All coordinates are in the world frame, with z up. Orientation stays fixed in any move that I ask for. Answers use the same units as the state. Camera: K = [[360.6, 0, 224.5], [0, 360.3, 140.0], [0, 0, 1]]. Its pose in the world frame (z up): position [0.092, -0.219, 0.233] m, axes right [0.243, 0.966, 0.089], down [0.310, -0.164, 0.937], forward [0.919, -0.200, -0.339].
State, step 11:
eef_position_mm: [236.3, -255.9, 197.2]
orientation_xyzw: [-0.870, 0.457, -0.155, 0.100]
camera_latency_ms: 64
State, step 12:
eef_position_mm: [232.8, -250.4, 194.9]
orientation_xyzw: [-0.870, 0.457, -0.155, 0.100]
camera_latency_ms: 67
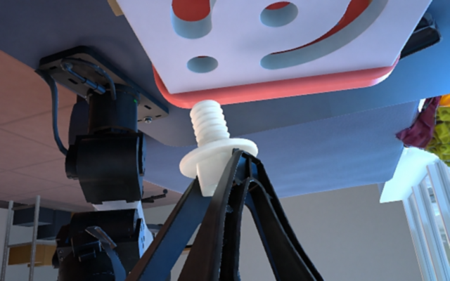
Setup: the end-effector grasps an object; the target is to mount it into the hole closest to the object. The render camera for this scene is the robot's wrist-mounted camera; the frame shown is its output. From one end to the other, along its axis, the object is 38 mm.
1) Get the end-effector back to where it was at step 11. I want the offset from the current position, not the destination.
[3.5, -5.5, 2.3]

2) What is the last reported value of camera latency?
67 ms

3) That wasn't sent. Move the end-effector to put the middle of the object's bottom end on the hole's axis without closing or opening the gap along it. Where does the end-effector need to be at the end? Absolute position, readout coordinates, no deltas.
[241.5, -252.3, 194.9]
